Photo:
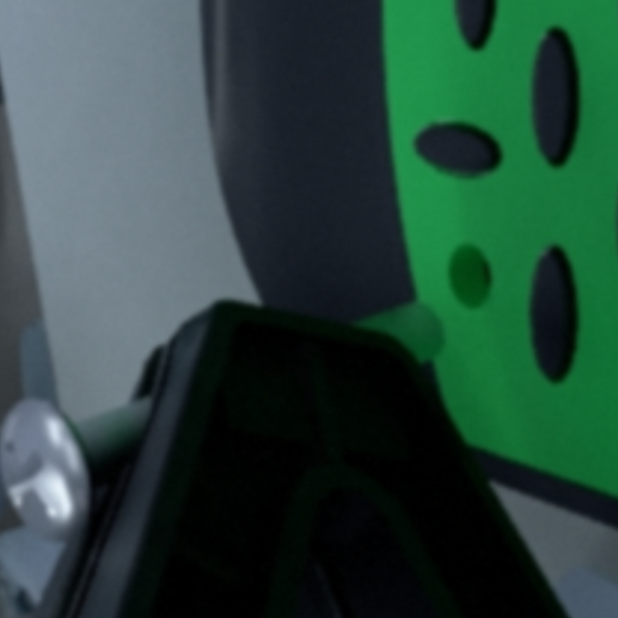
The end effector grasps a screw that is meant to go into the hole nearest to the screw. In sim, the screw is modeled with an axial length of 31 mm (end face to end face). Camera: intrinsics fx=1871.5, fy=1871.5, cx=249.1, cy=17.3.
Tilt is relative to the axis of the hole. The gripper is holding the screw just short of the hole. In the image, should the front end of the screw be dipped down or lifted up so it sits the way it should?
down

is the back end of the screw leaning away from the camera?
no

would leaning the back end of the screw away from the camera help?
yes
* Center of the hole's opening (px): (470, 276)
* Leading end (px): (423, 330)
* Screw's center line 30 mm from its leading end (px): (38, 473)
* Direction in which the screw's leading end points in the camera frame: [0.75, -0.15, 0.64]
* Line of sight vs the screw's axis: 48°
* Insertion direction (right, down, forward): [0.83, -0.03, 0.56]
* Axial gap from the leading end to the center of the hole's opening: 4.5 mm
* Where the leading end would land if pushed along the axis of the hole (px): (476, 321)
